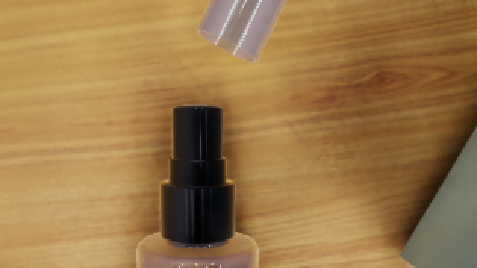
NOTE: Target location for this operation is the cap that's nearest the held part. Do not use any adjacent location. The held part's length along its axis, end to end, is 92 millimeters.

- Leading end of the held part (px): (197, 106)
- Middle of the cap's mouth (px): (226, 46)
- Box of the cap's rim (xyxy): [199, 30, 254, 61]
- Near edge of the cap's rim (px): (229, 42)
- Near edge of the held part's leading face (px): (197, 105)
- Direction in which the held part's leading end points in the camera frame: [0.00, -0.98, -0.22]
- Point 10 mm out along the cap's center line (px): (211, 79)
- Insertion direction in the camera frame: [0.44, -0.88, -0.19]
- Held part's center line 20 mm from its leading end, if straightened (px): (167, 169)
